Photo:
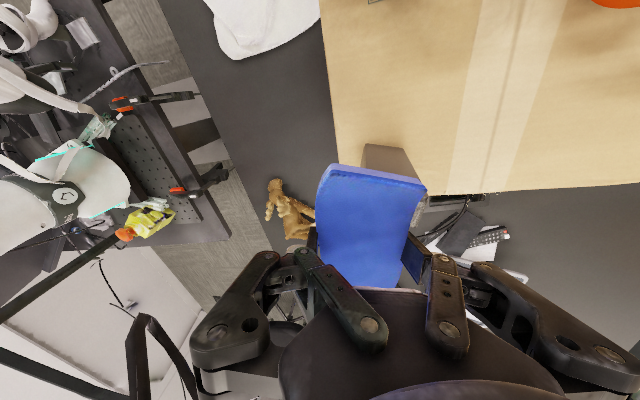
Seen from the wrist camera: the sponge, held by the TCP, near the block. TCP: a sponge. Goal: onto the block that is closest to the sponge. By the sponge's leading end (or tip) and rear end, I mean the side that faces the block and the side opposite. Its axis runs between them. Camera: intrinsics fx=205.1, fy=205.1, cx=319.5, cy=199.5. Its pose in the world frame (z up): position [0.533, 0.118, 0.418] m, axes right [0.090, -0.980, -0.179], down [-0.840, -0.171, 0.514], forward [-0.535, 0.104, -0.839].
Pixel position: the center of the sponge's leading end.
(358, 232)
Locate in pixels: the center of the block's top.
(392, 209)
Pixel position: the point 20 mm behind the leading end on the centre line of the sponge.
(361, 248)
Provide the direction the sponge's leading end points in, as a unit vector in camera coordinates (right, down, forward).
[0.04, -0.46, 0.89]
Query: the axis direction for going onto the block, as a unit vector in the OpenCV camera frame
[0.18, -0.51, 0.84]
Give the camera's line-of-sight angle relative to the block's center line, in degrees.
34°
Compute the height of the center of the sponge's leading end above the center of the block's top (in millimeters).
11.9 mm
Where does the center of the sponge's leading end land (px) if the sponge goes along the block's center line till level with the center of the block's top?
(358, 223)
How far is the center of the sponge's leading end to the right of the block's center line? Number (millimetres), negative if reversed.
-28.5
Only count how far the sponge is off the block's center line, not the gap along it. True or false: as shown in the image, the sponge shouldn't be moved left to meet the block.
True
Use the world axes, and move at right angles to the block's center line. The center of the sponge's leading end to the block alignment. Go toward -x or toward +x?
+x
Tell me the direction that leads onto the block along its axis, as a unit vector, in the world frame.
[0.00, 0.00, -1.00]
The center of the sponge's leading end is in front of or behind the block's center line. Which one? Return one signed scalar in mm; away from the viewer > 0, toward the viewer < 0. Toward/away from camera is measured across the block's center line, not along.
12.9
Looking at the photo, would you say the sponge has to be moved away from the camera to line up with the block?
No
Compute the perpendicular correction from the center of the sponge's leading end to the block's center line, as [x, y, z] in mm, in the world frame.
[20.5, -23.7, 0.0]
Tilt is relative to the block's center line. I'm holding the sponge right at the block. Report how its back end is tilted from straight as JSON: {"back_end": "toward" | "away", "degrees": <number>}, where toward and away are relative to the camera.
{"back_end": "toward", "degrees": 2}
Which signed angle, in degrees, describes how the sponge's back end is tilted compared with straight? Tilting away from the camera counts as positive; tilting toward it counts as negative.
-2°
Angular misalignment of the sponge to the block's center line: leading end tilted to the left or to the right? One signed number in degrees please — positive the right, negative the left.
-9
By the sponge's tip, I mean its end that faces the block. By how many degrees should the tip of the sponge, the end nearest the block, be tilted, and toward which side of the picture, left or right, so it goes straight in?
9° to the right
